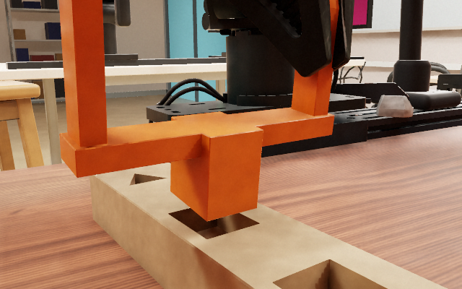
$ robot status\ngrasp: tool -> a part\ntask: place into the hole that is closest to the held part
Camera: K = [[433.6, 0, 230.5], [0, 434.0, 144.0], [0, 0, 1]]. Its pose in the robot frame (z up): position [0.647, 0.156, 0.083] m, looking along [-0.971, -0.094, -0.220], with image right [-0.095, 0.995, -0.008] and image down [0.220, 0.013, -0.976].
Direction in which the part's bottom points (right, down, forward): [-0.05, 0.95, 0.31]
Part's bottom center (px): (212, 199)
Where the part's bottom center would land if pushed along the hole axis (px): (212, 216)
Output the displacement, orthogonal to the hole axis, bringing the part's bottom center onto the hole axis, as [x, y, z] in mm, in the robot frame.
[1.6, 0.1, 0.0]
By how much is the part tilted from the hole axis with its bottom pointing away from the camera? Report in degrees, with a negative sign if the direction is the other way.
5.5
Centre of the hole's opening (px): (212, 218)
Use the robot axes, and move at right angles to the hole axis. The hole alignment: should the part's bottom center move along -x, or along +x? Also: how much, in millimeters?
+x, 1.6 mm
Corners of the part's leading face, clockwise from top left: (170, 191), (217, 181), (257, 208), (206, 222)
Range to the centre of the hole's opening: 16.8 cm
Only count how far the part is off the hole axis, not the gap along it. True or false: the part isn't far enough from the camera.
False
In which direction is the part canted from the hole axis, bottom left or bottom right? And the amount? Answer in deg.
Left, 3.3°
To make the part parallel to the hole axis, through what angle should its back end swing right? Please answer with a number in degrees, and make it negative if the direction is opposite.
-3.3
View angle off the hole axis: 67.7°
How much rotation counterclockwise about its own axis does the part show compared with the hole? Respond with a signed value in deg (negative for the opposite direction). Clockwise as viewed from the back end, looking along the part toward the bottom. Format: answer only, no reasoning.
-1.1
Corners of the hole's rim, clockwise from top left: (167, 213), (216, 201), (260, 223), (206, 239)
